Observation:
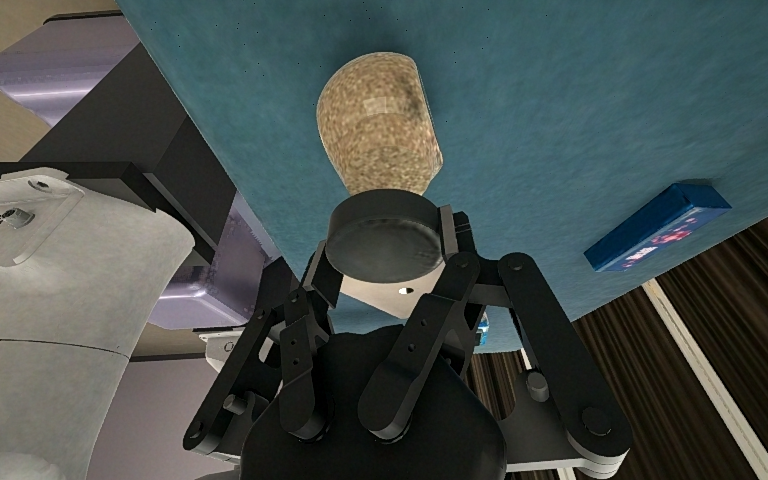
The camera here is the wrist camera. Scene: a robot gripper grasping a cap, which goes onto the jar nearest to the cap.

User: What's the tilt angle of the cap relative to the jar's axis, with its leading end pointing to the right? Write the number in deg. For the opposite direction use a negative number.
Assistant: +2
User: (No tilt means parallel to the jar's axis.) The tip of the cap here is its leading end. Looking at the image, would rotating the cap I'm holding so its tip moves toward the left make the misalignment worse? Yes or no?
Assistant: No
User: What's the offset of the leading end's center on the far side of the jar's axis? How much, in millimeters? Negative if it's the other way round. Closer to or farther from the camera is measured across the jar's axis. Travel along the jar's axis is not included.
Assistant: +4.5
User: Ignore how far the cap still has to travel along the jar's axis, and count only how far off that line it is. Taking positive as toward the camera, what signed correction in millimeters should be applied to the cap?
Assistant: +4.5 mm
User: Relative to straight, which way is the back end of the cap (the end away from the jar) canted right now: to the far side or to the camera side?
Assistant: Camera side
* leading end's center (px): (386, 229)
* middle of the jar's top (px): (387, 181)
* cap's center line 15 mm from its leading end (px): (386, 251)
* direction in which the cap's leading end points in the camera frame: [-0.01, -0.81, 0.58]
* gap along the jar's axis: 34.0 mm
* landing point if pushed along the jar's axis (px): (383, 186)
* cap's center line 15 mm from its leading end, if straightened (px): (387, 251)
